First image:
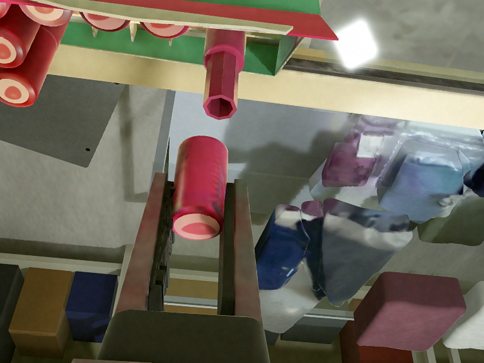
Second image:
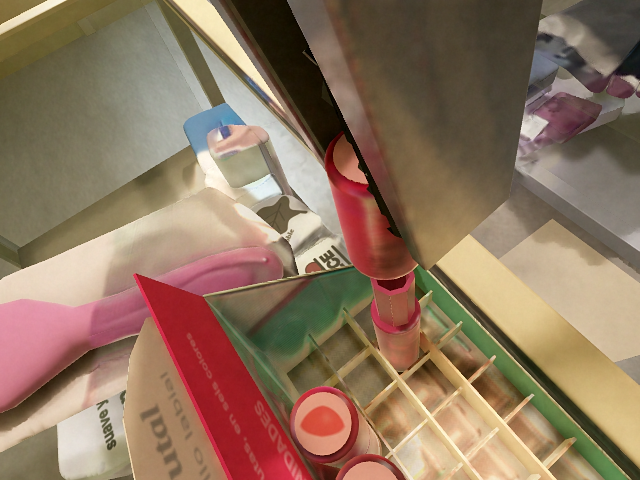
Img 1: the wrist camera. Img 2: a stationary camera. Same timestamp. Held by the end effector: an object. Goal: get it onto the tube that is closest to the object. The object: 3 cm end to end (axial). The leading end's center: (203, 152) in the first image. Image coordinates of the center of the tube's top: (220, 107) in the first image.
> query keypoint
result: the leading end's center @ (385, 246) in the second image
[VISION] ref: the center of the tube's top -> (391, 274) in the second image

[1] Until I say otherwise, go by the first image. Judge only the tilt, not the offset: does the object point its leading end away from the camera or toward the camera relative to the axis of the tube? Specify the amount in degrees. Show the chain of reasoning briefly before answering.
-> Leading end at (203, 152)
30 mm back along its center line: (196, 226)
If it were straight, that would be at (195, 225)
The difference has a component of 0.8 px away from the camera
At about 1.88 px/mm, that's 0.8 / 1.88 = 0.4 mm
Its tail end leans asin(0.4 / 30) = 1° that way, so its leading end points toward the camera
=> 1° toward
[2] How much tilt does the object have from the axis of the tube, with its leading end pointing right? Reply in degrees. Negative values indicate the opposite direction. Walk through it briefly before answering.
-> Leading end at (203, 152)
30 mm back along its center line: (196, 226)
If it were straight, that would be at (195, 225)
The difference has a component of 1.3 px right
At about 3.34 px/mm, that's 1.3 / 3.34 = 0.4 mm
Its tail end leans asin(0.4 / 30) = 1° that way, so its leading end points left
=> -1
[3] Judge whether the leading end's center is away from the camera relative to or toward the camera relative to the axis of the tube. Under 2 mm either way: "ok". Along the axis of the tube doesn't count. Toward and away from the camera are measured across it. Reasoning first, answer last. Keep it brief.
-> The first image: leading end at (203, 152), tube at (220, 107)
The second image: leading end at (385, 246), tube at (391, 274)
Let g be the gap along the axis, d the offset away from the first image's camera, and s the offset to the right in the first image
s ≈ -4.6 mm
In the first image it looks 15.2 mm out along the axis: 0.68 g + 0.74 d + 0.01 s = 15.2
In the second image it looks -0.7 mm across the axis (right is positive): 0.82 d - 0.57 s = -0.7
Solving: g = 26.8 mm, d = -4.1 mm
=> toward
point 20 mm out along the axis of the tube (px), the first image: (216, 146)
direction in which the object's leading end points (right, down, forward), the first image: [0.02, -0.78, 0.62]
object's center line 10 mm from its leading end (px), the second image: (382, 221)
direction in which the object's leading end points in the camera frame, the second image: [0.19, 0.53, 0.83]
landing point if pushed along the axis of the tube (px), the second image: (391, 294)
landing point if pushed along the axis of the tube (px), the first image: (208, 98)
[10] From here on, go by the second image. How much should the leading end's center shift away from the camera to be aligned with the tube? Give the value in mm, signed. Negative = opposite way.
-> 6.1
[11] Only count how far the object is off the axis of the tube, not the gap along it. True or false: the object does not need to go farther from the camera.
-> False
